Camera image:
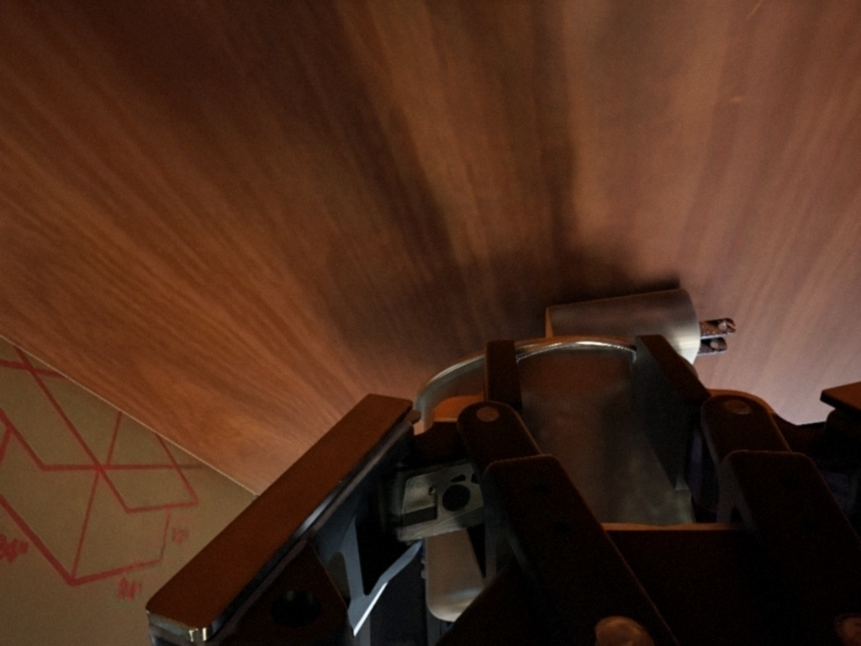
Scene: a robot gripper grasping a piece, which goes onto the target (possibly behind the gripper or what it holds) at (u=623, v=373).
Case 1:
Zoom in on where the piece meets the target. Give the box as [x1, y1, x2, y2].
[331, 116, 861, 646]
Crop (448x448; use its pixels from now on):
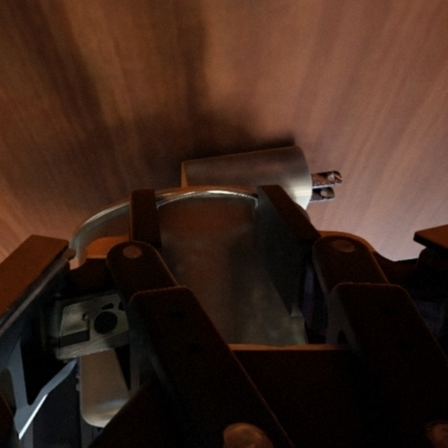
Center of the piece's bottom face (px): [186, 238]
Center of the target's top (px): [247, 217]
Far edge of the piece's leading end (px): [199, 273]
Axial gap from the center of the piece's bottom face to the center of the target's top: 6.0 mm
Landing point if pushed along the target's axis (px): [183, 225]

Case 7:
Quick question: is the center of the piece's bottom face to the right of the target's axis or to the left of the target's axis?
Left

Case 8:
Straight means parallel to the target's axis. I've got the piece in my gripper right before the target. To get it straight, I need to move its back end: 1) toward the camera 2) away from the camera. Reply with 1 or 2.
1
